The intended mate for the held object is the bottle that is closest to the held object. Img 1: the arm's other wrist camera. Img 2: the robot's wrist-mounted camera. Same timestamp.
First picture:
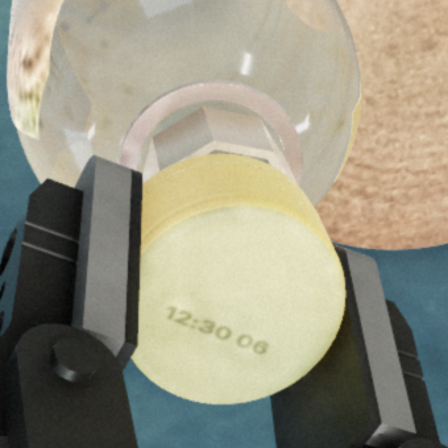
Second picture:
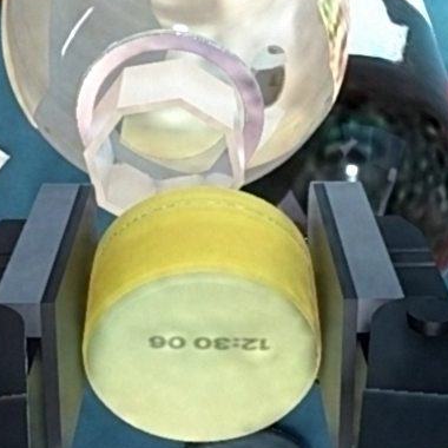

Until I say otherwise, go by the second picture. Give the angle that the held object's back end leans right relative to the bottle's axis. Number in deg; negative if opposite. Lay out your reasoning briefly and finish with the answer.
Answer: Leading end at (203, 273)
10 mm back along its center line: (202, 323)
If it were straight, that would be at (201, 320)
The difference has a component of 1.4 px right
At about 7.66 px/mm, that's 1.4 / 7.66 = 0.2 mm
Its back end leans asin(0.2 / 10) = 1° that way, so its leading end points left
Answer: +1
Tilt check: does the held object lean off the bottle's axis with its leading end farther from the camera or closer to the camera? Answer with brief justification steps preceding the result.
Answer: If it were straight, the held object would be seen about 38° from end-on
It's seen about 40° from end-on
Its back end leans 40 - 38 = 2° farther from the camera, so its leading end points closer to the camera
Answer: Closer
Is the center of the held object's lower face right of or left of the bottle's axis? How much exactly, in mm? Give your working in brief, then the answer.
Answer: Leading end at (203, 273), bottle at (164, 168)
Gap along the axis ≈ 22.5 mm
Pushed straight on, it lands at (206, 183)
Its miss has a component of 42.2 px right
Scale that way ≈ 6.46 px/mm
Offset = 42.2 / 6.46 = 6.5 mm
Answer: Right, 6.5 mm
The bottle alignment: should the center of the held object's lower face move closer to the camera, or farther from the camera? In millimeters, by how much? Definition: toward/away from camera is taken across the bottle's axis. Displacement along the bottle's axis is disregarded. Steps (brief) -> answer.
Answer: The second picture: leading end at (203, 273), bottle at (164, 168)
The first picture: leading end at (215, 253), bottle at (224, 213)
Let g be the gap along the axis, d the offset away from the second picture's camera, and s the offset to the right in the second picture
s ≈ 6.5 mm
In the second picture it looks 14.0 mm out along the axis: 0.54 g + 0.84 d - 0.03 s = 14.0
In the first picture it looks 5.0 mm out along the axis: 0.47 g - 0.63 d - 0.62 s = 5.0
Solving: g = 22.5 mm, d = 2.4 mm
Answer: Closer, 2.4 mm
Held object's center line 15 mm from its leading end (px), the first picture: (232, 303)
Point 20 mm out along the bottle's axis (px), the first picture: (244, 274)
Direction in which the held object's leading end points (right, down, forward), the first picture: [-0.19, -0.47, 0.86]
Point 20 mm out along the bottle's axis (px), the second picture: (157, 245)
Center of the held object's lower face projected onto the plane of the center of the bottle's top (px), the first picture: (195, 184)
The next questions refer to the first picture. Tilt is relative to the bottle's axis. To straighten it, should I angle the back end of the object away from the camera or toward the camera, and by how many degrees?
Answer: Away from the camera, 2 degrees
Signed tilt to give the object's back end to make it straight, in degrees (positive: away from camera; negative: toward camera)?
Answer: +2°
